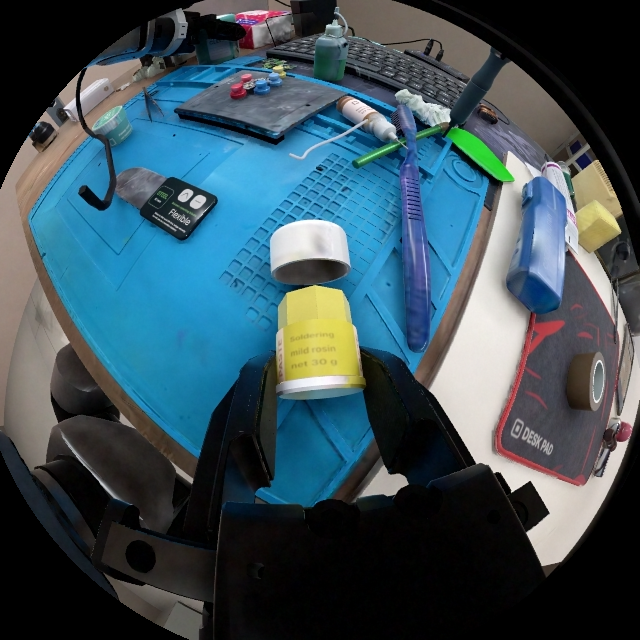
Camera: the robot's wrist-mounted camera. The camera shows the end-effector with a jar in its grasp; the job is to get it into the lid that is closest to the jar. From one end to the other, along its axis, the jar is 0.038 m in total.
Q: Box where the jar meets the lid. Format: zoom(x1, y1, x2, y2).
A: zoom(210, 220, 430, 440)
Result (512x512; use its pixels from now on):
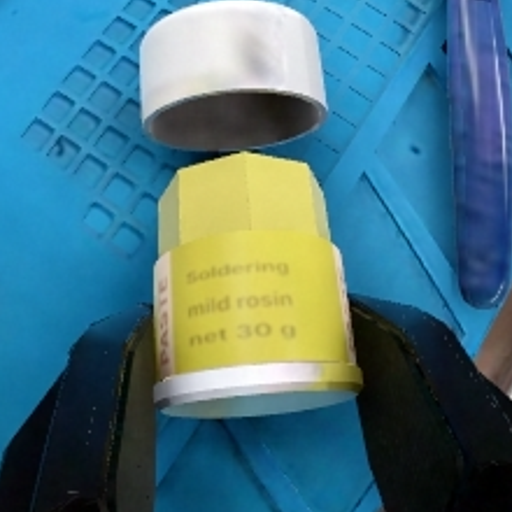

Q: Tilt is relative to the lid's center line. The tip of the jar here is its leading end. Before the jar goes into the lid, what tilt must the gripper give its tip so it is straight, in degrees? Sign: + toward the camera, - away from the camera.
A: +16°

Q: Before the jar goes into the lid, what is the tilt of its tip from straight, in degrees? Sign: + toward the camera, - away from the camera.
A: -16°

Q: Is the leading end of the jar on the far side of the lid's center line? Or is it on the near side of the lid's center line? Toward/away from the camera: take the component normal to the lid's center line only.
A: Far side

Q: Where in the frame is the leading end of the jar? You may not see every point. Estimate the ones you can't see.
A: (241, 196)

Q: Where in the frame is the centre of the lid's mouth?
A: (235, 125)

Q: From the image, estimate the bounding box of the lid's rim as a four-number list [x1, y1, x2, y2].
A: [149, 91, 320, 150]

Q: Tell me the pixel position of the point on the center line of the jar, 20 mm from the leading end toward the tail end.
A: (250, 300)

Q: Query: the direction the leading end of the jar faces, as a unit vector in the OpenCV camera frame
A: [-0.09, -0.91, 0.41]

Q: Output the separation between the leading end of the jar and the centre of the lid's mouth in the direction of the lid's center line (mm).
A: 13.3

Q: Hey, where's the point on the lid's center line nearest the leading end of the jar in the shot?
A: (240, 194)

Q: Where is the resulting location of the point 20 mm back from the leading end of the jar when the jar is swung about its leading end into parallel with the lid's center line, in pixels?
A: (250, 305)

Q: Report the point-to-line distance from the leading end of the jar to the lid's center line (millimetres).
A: 2.3

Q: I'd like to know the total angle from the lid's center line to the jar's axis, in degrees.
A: 16
